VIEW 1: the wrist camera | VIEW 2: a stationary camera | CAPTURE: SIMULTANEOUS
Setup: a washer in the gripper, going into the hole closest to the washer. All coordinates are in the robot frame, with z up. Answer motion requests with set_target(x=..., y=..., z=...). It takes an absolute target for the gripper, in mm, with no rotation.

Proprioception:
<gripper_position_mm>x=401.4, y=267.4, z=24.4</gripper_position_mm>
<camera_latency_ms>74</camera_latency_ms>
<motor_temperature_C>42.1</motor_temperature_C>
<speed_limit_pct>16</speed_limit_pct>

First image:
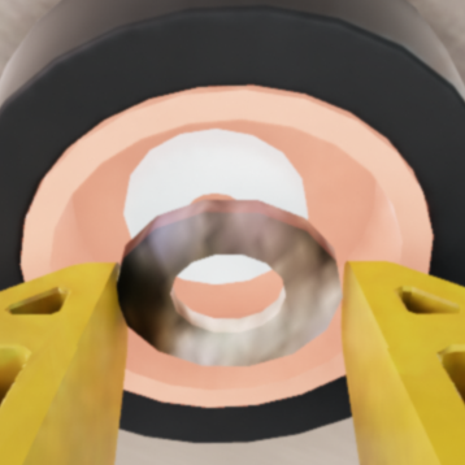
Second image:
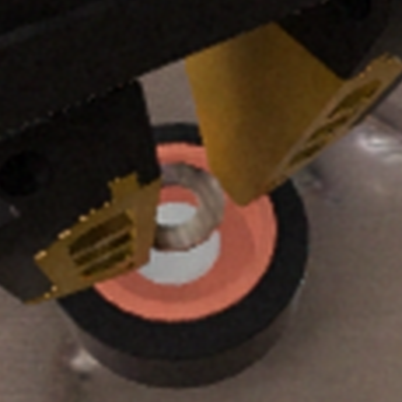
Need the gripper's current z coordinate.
24.4 mm
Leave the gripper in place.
set_target(x=401.4, y=267.4, z=24.4)
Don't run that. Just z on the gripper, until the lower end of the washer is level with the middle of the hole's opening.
set_target(x=401.4, y=267.4, z=20.8)
